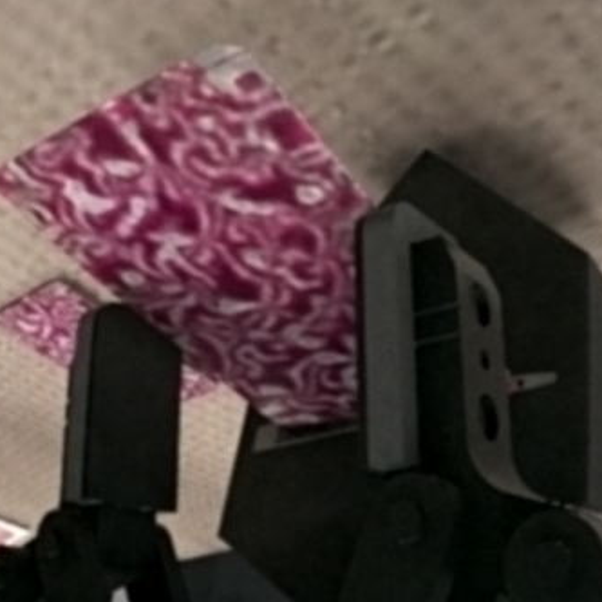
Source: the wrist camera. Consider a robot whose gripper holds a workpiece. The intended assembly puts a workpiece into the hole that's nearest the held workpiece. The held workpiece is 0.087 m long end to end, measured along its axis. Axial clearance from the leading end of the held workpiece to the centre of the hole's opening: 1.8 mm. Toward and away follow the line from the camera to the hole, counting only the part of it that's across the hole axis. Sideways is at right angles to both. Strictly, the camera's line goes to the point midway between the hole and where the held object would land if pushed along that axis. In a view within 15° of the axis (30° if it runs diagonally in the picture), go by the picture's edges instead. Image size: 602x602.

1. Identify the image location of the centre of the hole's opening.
(388, 406)
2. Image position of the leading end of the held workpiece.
(392, 410)
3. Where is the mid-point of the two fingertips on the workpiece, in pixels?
(253, 294)
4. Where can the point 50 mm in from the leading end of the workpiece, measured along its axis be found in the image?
(241, 266)
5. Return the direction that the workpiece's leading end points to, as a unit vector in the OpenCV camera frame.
[0.54, 0.55, 0.64]
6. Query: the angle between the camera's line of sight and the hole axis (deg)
45 degrees
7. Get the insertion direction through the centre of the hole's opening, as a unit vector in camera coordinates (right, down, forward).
[0.60, 0.49, 0.63]
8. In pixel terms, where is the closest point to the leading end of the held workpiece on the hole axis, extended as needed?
(383, 402)
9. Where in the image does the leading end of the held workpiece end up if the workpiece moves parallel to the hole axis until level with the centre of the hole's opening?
(397, 414)
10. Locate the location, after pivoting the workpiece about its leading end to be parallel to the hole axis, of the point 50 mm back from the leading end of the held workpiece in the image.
(223, 283)
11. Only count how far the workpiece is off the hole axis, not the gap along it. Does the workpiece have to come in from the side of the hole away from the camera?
No
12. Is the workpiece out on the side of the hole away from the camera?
No
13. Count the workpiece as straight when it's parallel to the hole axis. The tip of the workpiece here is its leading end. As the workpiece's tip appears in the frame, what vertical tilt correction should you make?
Tip tilted up
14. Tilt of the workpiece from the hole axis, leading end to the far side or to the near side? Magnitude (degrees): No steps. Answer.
Far side, 1 degree
